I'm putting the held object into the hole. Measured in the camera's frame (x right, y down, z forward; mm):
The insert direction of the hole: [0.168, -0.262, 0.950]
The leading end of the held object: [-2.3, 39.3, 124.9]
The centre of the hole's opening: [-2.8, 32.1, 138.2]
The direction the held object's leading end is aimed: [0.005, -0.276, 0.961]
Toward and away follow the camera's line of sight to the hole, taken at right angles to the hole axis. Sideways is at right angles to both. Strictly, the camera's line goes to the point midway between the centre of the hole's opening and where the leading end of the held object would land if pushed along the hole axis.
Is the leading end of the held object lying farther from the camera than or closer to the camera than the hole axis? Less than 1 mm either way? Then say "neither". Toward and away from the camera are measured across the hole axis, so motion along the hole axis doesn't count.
Farther
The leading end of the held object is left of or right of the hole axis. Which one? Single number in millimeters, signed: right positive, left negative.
3.9
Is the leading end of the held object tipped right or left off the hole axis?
Left
